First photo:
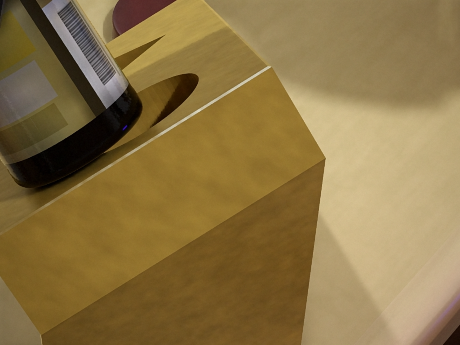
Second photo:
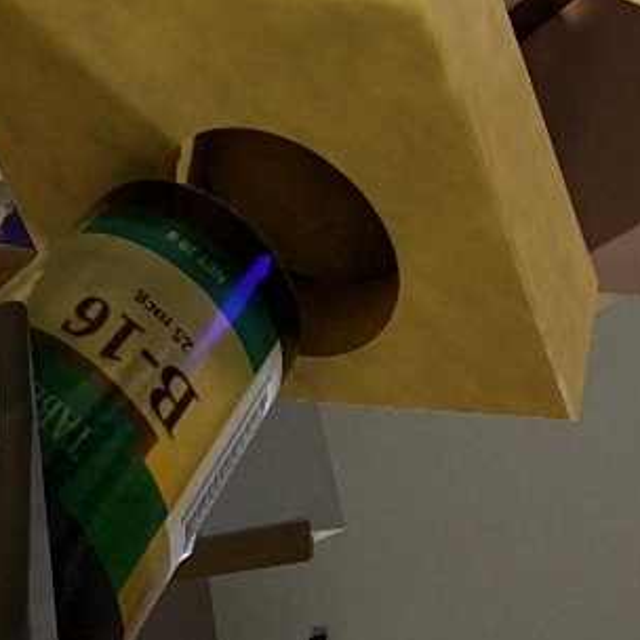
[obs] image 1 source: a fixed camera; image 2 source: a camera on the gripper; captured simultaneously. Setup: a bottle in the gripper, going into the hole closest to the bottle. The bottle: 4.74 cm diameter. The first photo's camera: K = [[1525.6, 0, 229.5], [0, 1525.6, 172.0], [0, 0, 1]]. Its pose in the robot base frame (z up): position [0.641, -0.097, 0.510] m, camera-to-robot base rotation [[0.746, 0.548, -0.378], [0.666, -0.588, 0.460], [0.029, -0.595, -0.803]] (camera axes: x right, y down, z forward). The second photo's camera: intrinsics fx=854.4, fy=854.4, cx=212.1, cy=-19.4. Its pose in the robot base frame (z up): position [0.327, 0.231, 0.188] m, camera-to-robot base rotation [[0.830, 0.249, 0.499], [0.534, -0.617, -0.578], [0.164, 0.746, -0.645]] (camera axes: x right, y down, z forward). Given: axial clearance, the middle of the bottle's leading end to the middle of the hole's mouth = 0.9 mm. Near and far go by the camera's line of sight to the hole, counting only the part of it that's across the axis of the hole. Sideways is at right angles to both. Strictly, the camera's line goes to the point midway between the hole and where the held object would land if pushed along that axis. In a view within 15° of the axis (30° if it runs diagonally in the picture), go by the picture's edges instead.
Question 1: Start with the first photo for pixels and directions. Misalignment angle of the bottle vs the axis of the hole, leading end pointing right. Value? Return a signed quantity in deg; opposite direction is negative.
0
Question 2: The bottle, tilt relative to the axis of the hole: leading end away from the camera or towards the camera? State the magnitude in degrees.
2° towards
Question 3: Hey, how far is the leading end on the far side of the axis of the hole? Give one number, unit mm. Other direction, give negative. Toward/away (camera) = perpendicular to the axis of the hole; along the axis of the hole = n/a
-5.5
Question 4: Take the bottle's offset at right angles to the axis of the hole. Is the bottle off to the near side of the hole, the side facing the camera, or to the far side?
near
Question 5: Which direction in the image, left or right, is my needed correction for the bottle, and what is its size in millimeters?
Right, 19.3 mm
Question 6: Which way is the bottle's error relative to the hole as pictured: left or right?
Left
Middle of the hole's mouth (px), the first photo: (134, 115)
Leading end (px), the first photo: (84, 149)
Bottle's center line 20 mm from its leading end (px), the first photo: (49, 97)
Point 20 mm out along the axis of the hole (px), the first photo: (101, 63)
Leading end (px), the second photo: (193, 281)
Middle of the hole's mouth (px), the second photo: (267, 246)
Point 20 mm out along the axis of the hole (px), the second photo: (215, 322)
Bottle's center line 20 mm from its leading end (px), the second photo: (135, 352)
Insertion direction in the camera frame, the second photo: [0.46, -0.36, 0.81]
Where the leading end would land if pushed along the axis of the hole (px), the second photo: (195, 278)
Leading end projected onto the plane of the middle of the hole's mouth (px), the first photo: (85, 151)
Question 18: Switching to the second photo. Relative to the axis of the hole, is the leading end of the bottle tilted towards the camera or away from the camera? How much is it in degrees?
1° away
